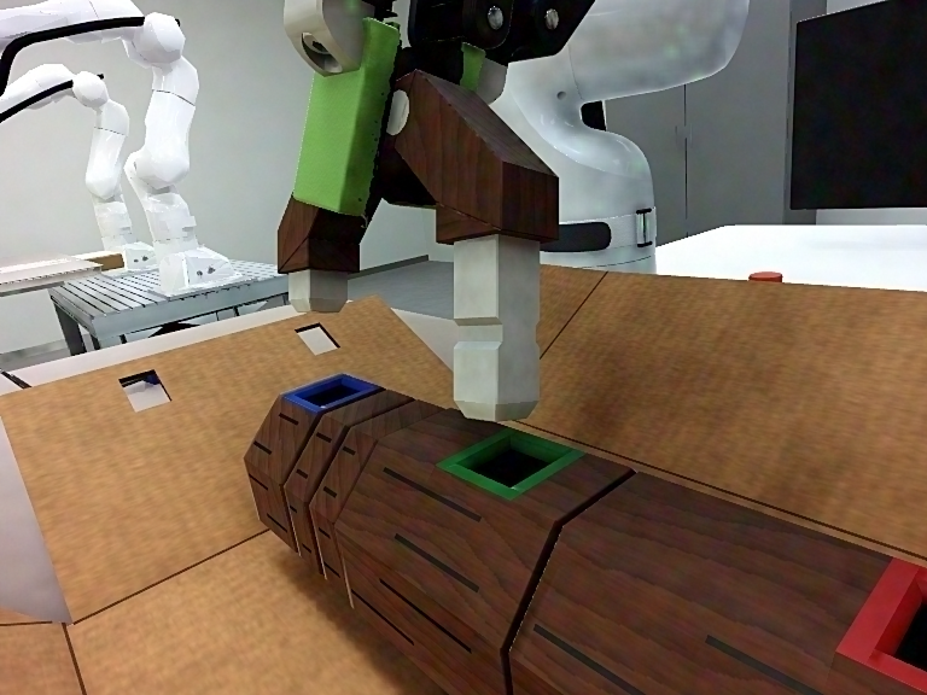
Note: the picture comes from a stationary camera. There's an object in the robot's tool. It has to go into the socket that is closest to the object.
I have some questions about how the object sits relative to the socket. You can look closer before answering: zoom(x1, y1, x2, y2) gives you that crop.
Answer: zoom(310, 190, 660, 540)
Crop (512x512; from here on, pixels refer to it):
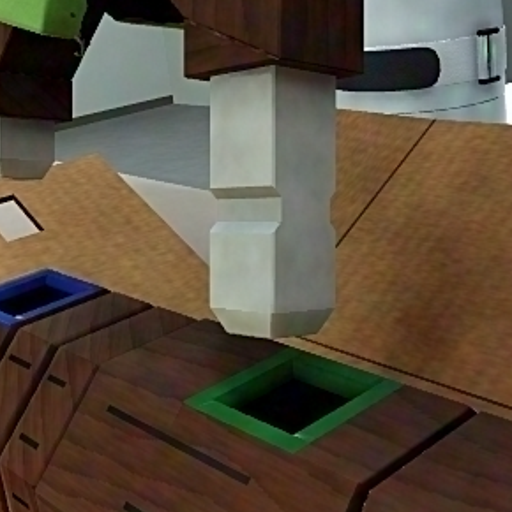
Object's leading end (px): (272, 333)
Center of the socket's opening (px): (292, 393)
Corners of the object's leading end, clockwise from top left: (218, 333), (272, 327), (326, 334), (272, 340)
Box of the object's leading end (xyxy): [218, 327, 326, 340]
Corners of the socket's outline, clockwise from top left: (218, 399), (292, 360), (368, 387), (292, 432)
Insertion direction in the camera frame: [0.12, 0.95, 0.29]
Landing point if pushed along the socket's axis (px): (278, 388)
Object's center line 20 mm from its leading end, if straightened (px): (255, 188)
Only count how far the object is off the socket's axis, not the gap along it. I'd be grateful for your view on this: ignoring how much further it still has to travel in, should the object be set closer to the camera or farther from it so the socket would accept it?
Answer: closer
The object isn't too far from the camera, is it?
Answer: Yes, it is.
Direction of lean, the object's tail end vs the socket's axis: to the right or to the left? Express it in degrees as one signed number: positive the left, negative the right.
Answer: -7
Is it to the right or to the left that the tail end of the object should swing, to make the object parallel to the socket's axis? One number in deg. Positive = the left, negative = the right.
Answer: +7
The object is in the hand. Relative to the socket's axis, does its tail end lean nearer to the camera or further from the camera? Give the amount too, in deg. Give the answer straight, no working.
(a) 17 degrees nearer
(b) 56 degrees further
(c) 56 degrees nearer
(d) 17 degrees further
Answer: d
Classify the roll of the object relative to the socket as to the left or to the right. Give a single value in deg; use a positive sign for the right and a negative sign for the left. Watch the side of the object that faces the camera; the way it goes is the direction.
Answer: +2
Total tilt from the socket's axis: 18 degrees
